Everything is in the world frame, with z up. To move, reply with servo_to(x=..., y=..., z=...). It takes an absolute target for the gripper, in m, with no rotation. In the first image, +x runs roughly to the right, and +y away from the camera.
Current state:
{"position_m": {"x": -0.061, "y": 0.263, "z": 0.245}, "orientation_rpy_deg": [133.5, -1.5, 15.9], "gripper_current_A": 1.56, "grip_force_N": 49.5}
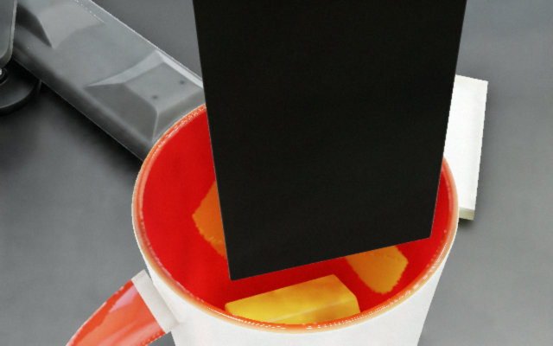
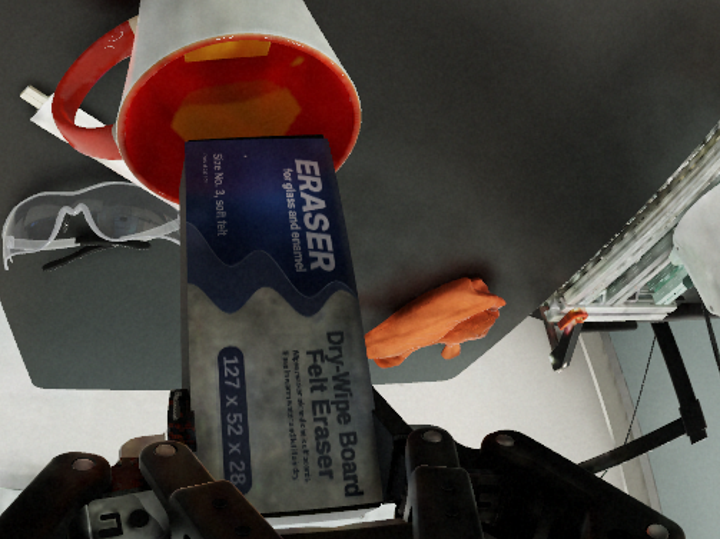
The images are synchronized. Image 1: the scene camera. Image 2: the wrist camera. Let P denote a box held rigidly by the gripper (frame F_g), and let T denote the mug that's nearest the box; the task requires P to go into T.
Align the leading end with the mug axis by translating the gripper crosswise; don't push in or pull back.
servo_to(x=-0.068, y=0.273, z=0.245)

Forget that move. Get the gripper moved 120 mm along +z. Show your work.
Now at {"x": -0.061, "y": 0.263, "z": 0.245}
Move by {"x": 0.000, "y": 0.000, "z": 0.120}
x: -0.061 + 0.000 = -0.061
y: 0.263 + 0.000 = 0.263
z: 0.245 + 0.120 = 0.365
Final answer: servo_to(x=-0.061, y=0.263, z=0.365)
